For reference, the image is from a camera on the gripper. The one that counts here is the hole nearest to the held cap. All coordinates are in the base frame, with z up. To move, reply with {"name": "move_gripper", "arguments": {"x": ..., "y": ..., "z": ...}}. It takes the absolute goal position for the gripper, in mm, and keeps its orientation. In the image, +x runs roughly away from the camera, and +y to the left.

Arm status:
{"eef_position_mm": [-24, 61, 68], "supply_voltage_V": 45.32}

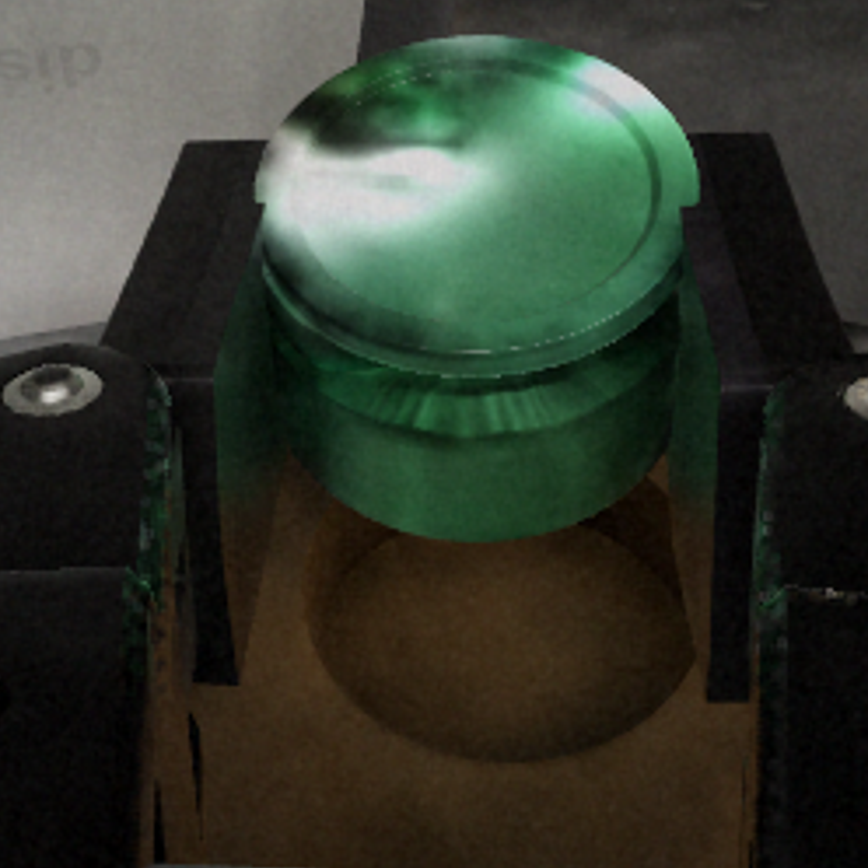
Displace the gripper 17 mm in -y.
{"name": "move_gripper", "arguments": {"x": -24, "y": 44, "z": 68}}
